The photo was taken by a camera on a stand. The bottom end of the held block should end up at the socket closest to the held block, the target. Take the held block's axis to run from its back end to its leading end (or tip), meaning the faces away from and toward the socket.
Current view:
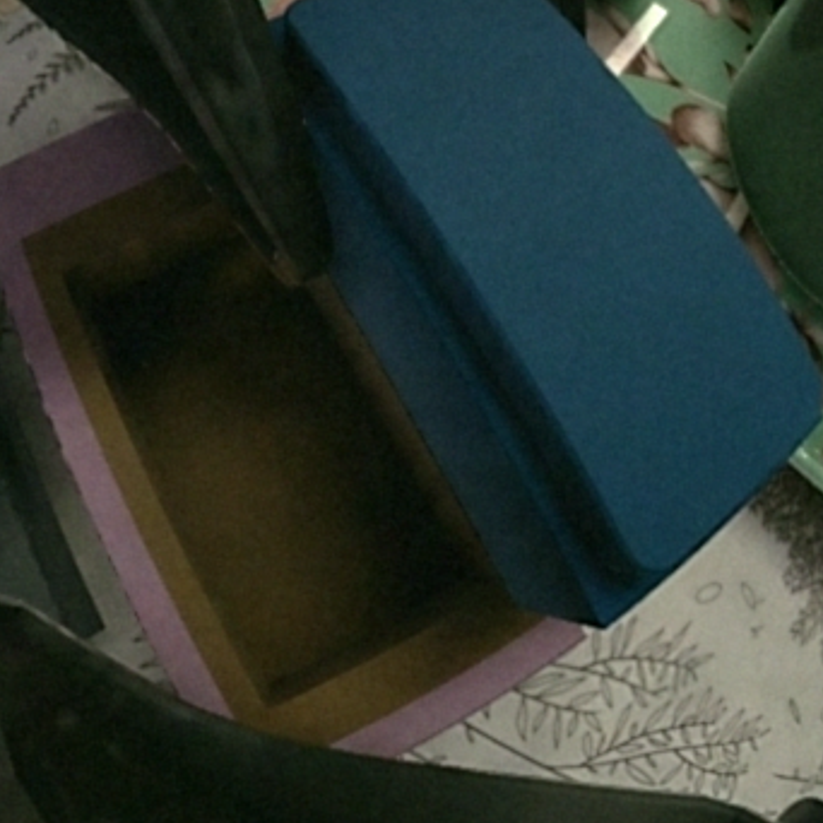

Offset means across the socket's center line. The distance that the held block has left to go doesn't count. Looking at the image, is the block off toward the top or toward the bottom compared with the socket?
It's off toward the top of the image.

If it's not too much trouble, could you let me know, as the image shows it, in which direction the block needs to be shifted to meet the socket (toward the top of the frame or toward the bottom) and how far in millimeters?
Toward the bottom of the frame, 12.4 mm

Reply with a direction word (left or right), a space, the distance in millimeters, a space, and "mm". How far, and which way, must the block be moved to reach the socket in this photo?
left 25.9 mm
